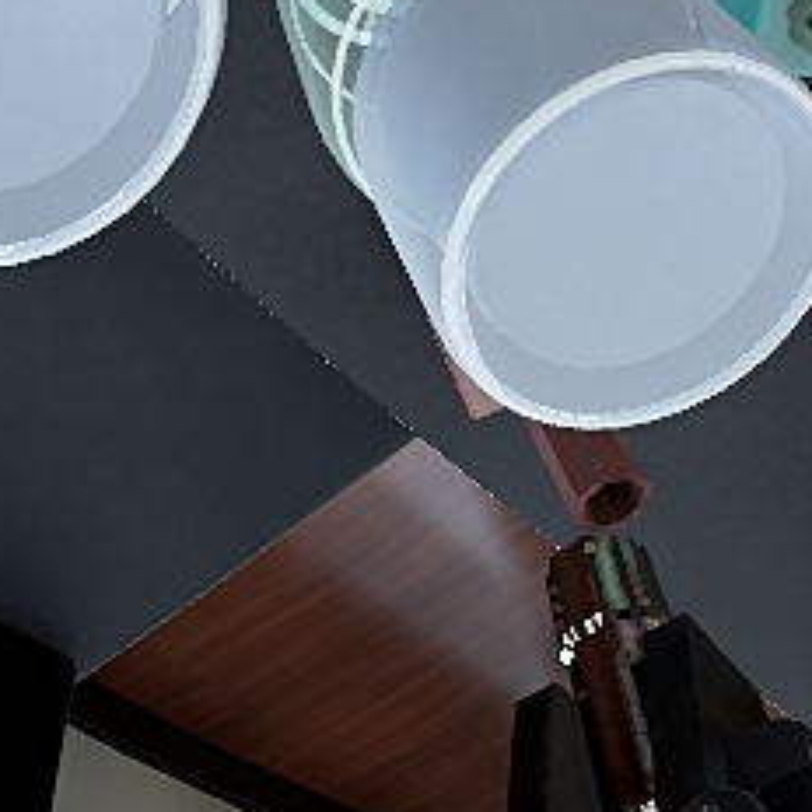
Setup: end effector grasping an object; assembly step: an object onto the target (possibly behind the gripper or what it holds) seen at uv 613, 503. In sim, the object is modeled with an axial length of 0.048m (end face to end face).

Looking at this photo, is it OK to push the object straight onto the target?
Not yet. Swing the object's back end 7.8° right and 4.3° farther from the camera, pivoting on its leading end. Move the object 7 mm right and 6 mm closer to the camera. Then push it straight on.
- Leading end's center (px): (596, 567)
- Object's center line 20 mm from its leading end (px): (625, 665)
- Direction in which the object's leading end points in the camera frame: [-0.17, -0.45, 0.88]
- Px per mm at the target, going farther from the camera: 3.9
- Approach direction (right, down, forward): [-0.32, -0.46, 0.83]
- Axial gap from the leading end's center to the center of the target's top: 5 mm
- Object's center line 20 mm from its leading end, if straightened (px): (644, 662)
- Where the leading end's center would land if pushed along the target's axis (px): (584, 543)
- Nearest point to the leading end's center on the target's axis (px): (626, 526)
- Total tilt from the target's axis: 8.9°
